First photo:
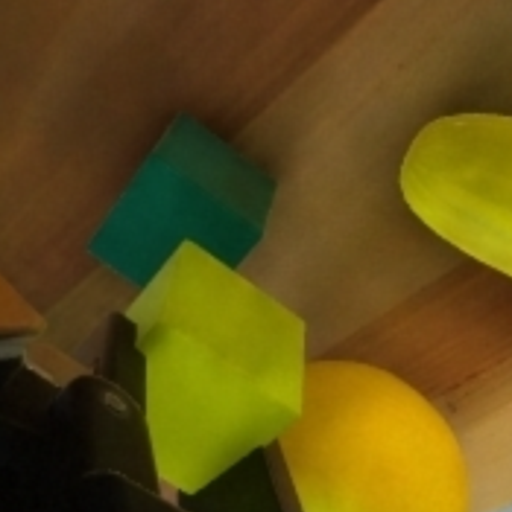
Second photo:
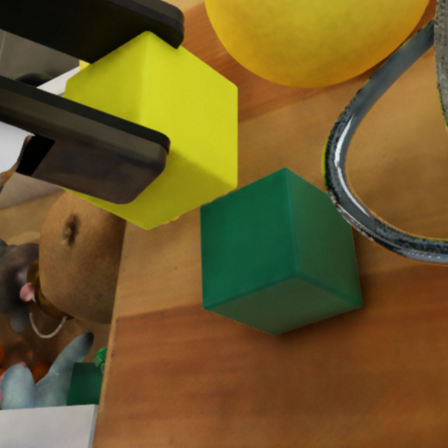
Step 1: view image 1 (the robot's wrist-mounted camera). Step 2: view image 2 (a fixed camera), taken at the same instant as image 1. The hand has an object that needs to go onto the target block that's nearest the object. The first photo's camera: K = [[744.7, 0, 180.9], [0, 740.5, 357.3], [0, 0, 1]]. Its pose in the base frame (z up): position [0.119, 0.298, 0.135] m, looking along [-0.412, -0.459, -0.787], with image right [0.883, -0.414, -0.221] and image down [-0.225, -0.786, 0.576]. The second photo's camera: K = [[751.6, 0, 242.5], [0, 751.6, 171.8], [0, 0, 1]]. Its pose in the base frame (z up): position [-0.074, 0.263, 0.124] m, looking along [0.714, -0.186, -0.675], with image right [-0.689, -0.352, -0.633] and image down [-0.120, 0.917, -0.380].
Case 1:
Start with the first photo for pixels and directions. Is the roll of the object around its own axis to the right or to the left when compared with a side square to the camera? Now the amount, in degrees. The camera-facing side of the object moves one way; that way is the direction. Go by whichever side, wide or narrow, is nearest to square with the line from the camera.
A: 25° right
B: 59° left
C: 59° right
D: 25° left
A
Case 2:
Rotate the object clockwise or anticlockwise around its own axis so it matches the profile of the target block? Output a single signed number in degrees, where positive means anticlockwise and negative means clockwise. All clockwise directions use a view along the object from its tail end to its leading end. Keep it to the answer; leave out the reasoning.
1
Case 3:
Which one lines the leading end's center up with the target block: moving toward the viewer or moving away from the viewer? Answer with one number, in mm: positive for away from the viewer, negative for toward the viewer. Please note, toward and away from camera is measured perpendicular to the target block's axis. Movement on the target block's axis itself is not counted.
-4.0
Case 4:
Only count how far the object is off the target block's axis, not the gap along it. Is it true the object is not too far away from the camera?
No
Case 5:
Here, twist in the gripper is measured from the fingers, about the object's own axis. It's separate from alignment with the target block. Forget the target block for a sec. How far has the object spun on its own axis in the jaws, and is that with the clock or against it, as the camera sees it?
5 degrees against the clock
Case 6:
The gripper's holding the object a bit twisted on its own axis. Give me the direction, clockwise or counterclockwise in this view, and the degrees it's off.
Counterclockwise, 5°
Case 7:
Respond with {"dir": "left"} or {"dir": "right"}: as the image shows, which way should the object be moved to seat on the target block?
{"dir": "left"}
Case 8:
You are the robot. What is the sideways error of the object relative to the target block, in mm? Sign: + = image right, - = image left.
+13.4 mm
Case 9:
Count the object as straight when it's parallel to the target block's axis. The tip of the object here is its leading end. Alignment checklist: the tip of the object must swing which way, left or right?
right
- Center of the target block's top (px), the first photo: x=170, y=244
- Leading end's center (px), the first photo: x=204, y=327
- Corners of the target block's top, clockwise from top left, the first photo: x=150, y=152, x=265, y=236, x=188, y=324, x=82, y=251
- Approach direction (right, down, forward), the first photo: [0.22, -0.58, 0.79]
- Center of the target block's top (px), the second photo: x=243, y=237
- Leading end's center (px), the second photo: x=193, y=159
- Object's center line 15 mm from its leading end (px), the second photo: x=147, y=131
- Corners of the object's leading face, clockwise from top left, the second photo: x=155, y=134, x=239, y=85, x=239, y=189, x=148, y=233
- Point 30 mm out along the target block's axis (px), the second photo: x=156, y=192
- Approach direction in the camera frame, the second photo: [0.63, 0.38, 0.67]
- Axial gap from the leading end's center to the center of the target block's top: 18.2 mm
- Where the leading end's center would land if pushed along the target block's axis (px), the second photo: x=242, y=187
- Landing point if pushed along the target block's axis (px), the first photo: x=220, y=282
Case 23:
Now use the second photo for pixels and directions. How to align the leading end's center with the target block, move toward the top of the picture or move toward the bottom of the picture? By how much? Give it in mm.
10.8 mm down
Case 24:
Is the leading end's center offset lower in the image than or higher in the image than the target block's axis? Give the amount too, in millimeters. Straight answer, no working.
10.8 mm higher
